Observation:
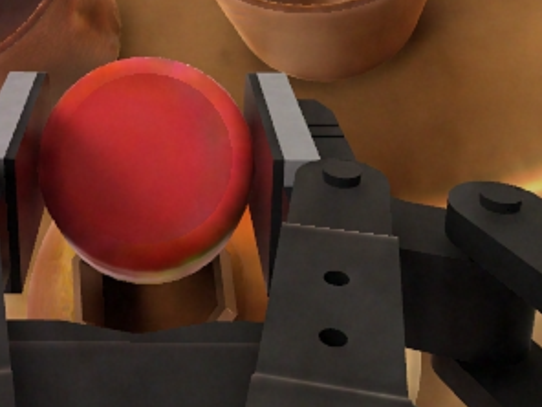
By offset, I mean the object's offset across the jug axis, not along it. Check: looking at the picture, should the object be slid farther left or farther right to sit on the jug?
Farther left
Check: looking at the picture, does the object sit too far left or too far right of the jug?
Too far right
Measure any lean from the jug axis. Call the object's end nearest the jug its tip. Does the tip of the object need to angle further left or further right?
Further right
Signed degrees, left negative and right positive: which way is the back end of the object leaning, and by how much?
+13°
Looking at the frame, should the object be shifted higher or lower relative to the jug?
Lower
